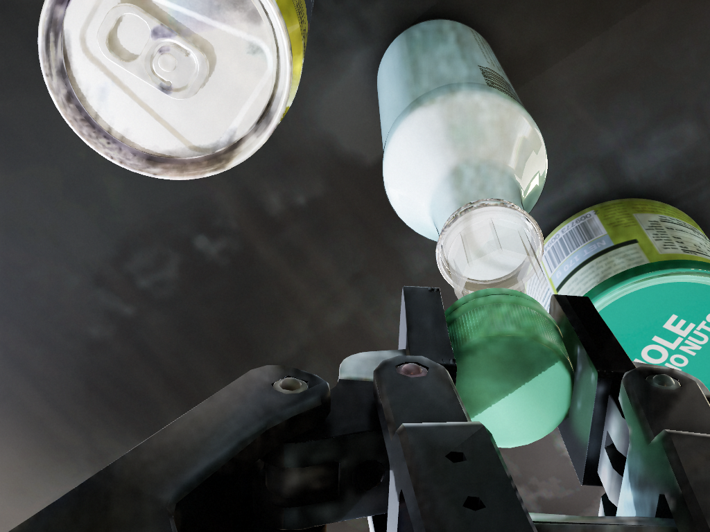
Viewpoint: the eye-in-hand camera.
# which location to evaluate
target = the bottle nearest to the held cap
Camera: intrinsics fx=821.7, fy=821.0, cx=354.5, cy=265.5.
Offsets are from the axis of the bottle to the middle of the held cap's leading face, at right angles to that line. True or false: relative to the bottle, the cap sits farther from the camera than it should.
False

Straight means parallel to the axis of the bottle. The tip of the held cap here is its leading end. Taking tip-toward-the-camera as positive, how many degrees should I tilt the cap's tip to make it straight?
7 degrees

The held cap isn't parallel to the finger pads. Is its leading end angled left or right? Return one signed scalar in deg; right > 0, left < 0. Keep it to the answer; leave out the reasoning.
0

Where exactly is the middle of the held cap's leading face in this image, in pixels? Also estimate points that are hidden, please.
(493, 343)

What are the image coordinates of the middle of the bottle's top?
(501, 289)

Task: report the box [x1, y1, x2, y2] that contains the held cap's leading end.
[432, 287, 556, 395]

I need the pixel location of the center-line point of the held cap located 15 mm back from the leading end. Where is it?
(504, 382)

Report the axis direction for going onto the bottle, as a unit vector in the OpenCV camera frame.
[-0.01, -0.50, 0.87]

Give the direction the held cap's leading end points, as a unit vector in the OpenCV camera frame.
[0.02, -0.40, 0.92]

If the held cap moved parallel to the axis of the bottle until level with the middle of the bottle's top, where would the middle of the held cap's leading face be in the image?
(478, 286)

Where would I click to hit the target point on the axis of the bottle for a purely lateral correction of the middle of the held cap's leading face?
(519, 346)
